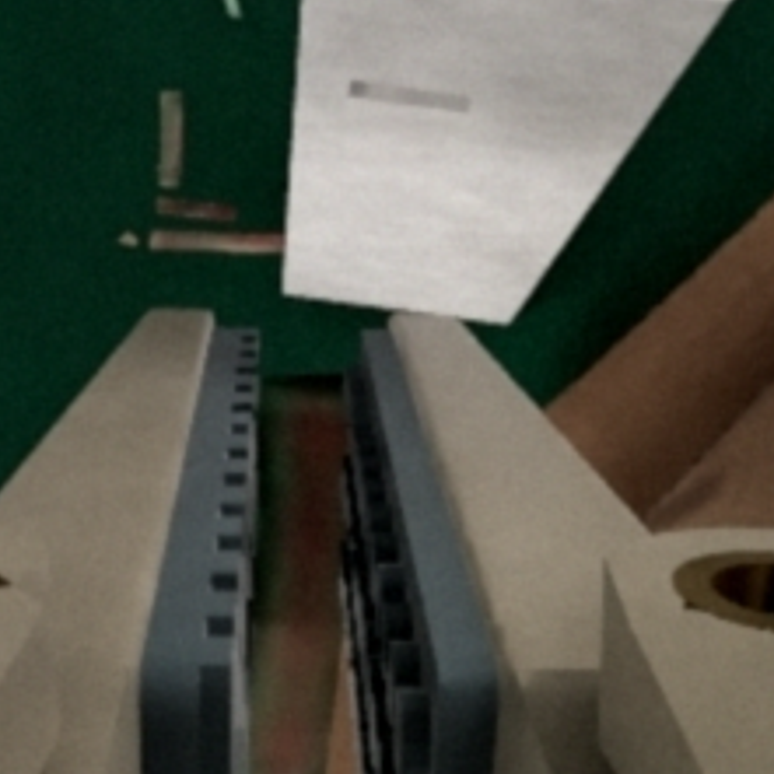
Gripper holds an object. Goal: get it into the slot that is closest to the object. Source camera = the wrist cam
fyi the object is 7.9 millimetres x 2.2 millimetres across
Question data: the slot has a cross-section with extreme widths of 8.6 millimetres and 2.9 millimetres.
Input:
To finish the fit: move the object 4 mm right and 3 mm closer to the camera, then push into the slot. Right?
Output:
No. Turn the object 3° clockwise, as seen from its rear end. Then make that move, and push it straight in.
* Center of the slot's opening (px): [410, 97]
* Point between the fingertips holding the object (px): [299, 473]
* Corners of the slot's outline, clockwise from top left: [350, 80], [474, 97], [469, 113], [348, 96]
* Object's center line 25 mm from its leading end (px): [280, 722]
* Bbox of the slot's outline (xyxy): [348, 80, 474, 113]
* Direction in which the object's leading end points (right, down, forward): [0.11, -0.99, 0.10]
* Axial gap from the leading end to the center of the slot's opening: 19 mm
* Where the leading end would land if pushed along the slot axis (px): [355, 107]
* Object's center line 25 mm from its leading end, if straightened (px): [274, 721]
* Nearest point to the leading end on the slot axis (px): [376, 364]
